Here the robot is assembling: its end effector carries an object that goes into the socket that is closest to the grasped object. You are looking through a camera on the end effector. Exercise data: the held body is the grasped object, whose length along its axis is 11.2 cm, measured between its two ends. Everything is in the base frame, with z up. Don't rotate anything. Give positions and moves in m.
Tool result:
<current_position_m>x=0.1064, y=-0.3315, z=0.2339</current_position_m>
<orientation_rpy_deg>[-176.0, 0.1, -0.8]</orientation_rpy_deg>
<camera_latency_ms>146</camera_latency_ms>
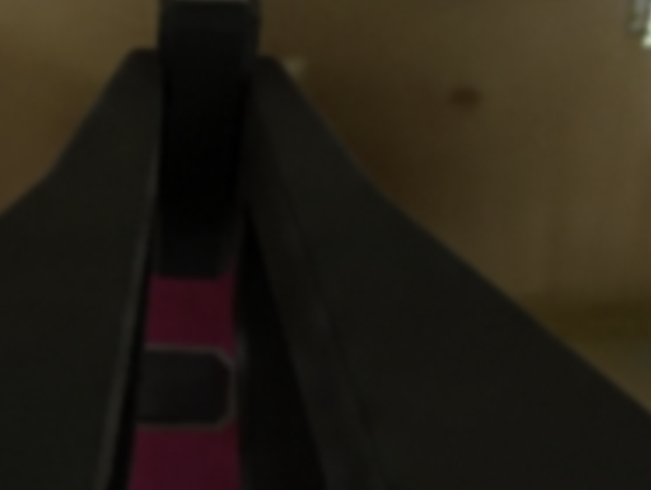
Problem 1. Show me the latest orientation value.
[-176.0, 0.1, -0.8]
